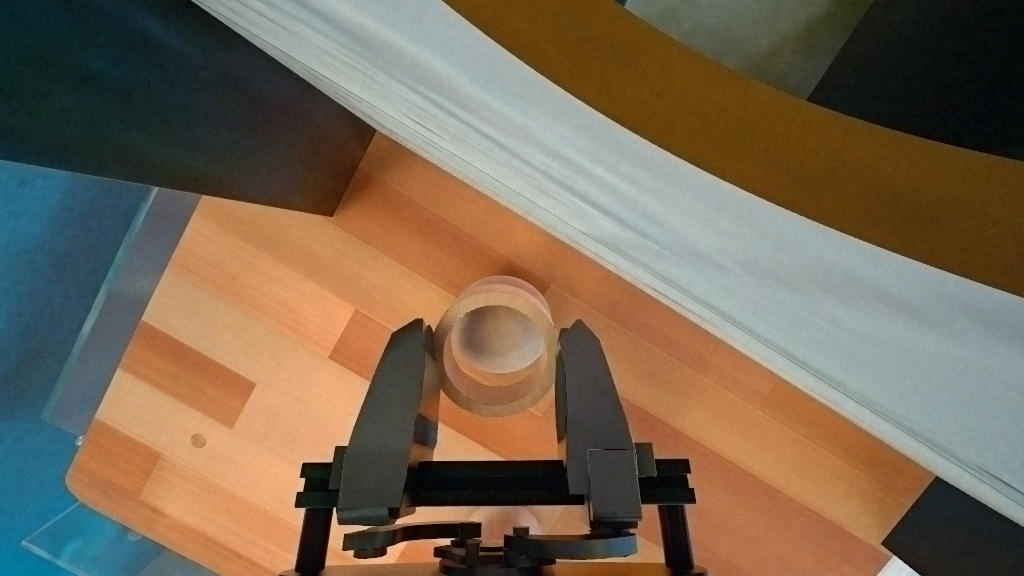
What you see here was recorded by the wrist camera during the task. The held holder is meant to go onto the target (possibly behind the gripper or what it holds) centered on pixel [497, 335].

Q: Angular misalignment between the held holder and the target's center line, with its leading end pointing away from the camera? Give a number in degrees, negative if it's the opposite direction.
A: 0
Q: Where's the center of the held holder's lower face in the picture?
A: [497, 342]
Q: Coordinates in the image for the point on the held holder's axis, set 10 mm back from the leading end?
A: [496, 350]
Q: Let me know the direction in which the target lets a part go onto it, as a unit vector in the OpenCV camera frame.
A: [0.01, -0.15, 0.99]
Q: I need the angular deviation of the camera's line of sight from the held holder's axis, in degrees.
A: 16
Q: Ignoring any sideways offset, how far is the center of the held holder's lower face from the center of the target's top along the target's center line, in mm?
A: 9.4 mm
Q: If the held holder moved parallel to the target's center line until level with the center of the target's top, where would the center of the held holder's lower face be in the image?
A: [498, 335]
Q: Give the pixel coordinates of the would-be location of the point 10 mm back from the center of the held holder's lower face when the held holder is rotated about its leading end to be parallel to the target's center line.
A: [495, 350]
